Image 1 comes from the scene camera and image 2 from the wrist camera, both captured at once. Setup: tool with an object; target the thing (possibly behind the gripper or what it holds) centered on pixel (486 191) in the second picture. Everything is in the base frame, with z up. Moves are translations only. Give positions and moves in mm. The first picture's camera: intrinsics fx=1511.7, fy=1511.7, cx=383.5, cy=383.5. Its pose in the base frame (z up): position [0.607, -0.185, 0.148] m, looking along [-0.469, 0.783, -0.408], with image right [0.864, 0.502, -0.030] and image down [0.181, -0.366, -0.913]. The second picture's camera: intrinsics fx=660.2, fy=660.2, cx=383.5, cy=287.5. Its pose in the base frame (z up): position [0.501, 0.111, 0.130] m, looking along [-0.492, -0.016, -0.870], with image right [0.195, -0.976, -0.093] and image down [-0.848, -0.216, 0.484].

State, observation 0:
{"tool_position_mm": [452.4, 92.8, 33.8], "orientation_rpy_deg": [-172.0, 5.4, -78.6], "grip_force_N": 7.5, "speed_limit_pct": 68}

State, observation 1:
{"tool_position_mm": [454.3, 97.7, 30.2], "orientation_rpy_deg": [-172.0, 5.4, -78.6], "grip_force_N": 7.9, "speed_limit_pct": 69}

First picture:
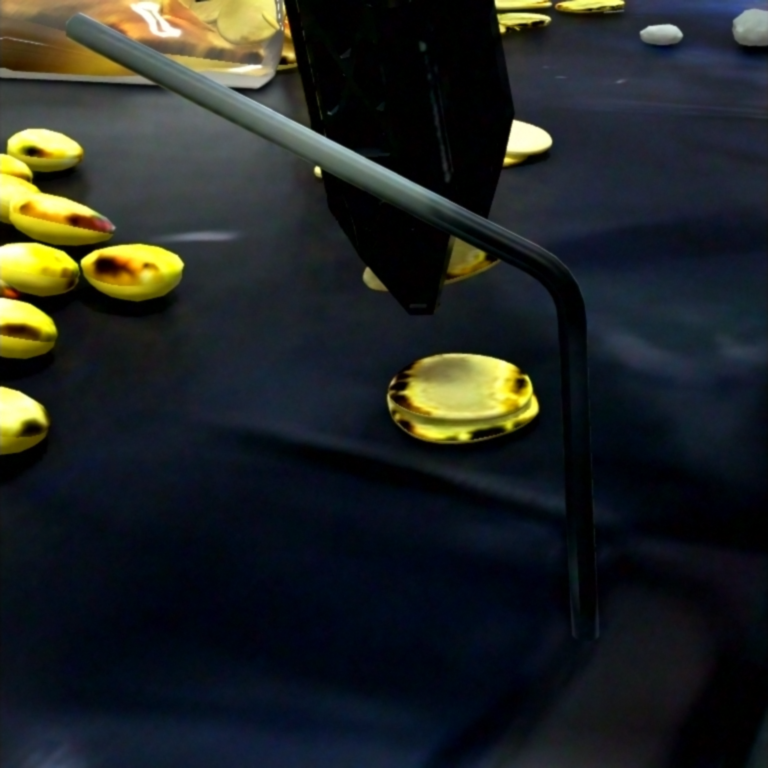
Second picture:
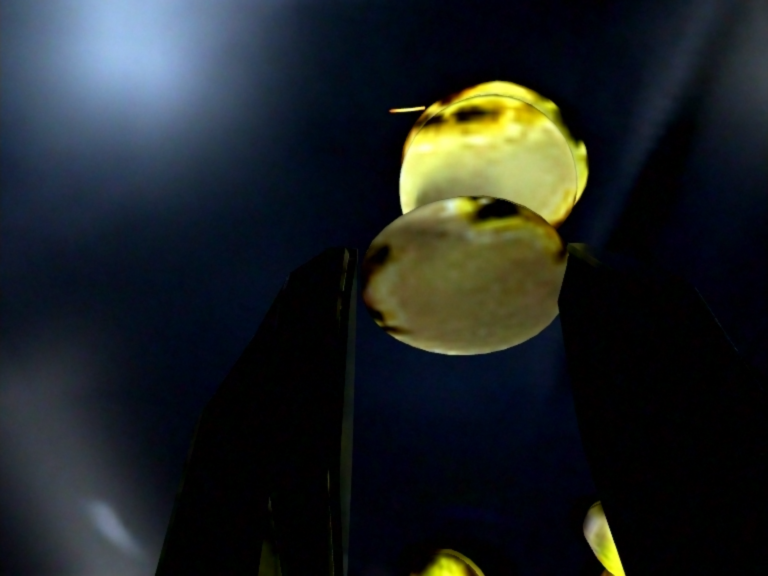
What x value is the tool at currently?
454.3
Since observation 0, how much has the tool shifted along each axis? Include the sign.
[1.9, 4.9, -3.6]
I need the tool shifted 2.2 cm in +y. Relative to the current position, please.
[0.0, 22.0, 0.0]
